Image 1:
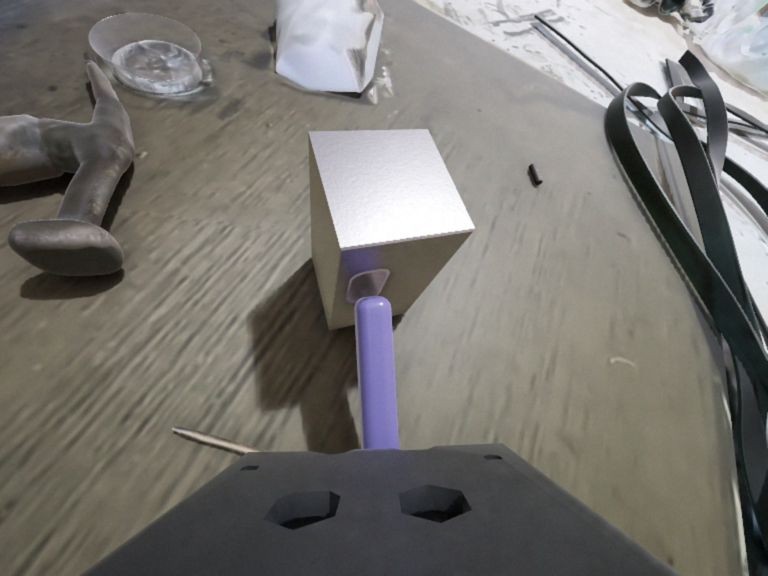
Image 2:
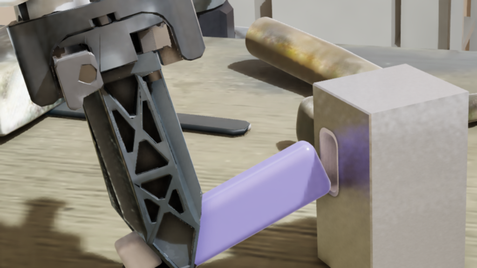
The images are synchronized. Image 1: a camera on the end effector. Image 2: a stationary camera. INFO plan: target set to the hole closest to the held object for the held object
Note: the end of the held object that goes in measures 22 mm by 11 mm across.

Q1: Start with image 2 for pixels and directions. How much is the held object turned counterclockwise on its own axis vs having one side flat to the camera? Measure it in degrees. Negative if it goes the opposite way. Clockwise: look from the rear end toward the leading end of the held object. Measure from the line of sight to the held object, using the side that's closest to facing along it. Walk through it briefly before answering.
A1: Across its leading end, its midline runs from (309,140) to (331,185)
Square to the camera, that would run from (307,139) to (333,186)
So it's rolled about 23° clockwise
Answer: -23

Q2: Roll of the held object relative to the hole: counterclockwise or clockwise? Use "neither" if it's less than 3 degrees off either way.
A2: Counterclockwise

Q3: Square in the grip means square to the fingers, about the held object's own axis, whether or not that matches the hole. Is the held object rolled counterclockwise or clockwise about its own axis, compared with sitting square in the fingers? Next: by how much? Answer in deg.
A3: 7 degrees clockwise

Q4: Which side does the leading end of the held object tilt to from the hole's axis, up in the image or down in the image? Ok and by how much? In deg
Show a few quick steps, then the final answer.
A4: Leading end at (320,163)
50 mm back along its center line: (202,228)
If it were straight, that would be at (197,193)
The difference has a component of 36.7 px down in the image
At about 2.79 px/mm, that's 36.7 / 2.79 = 13.2 mm
Its rear end leans asin(13.2 / 50) = 15° that way, so its leading end points up in the image
Answer: 15 degrees up

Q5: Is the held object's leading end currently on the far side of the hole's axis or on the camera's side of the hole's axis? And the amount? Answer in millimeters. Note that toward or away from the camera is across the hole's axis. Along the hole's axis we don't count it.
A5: 0.8 mm to the camera's side

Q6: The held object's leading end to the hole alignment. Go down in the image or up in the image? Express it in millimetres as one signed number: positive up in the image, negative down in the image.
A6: -0.4

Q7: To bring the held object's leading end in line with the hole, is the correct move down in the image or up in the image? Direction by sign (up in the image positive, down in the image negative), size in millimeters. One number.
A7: -0.4

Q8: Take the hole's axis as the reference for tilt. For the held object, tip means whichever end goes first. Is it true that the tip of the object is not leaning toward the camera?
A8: No

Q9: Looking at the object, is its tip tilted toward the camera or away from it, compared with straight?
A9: toward
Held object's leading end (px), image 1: (370,296)
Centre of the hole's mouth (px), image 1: (366,287)
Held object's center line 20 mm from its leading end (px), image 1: (374,356)
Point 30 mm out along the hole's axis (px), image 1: (391,374)
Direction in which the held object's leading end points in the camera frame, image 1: [-0.05, -1.00, 0.04]
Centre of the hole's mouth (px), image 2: (329,162)
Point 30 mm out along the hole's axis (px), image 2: (257,179)
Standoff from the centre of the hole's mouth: 3.9 mm
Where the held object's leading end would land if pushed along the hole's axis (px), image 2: (329,160)
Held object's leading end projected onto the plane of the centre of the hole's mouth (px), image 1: (367,286)
